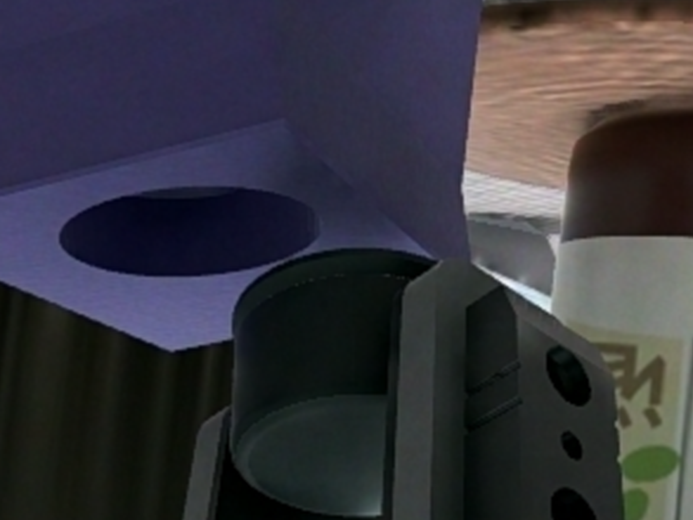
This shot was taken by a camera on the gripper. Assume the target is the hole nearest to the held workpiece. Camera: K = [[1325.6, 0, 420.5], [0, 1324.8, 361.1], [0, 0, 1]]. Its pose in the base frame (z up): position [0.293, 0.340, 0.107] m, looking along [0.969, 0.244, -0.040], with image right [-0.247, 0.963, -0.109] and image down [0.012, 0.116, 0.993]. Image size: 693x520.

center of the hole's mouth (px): x=193, y=235
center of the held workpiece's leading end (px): x=361, y=325
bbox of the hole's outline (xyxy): [59, 186, 322, 277]
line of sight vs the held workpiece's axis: 56.0 degrees
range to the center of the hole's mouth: 15.9 cm
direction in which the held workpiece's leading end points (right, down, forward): [-0.03, -0.84, 0.54]
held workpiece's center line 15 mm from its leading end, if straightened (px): x=375, y=453
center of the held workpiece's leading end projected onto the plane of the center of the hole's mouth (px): x=350, y=218

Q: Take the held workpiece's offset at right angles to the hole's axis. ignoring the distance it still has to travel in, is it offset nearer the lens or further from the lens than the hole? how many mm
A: nearer the lens, 1.7 mm

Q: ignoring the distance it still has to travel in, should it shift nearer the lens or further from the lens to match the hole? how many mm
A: further from the lens, 1.7 mm

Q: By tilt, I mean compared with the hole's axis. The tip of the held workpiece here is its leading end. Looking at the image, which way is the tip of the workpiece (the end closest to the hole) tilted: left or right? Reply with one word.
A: right

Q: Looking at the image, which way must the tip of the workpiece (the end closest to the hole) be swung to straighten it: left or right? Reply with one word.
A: left

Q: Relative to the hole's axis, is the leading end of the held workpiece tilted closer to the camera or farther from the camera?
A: farther

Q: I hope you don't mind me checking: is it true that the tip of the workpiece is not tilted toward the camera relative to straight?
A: Yes

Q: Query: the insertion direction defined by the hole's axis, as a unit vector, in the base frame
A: [0.25, -0.16, -0.96]

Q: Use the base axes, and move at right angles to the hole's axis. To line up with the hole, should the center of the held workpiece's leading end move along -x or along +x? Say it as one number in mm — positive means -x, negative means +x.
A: -4.4

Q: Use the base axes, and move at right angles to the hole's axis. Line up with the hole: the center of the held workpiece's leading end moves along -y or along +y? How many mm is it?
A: -y, 17.6 mm

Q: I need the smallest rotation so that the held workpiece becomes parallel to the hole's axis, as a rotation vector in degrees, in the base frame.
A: [-8, 16, -5]
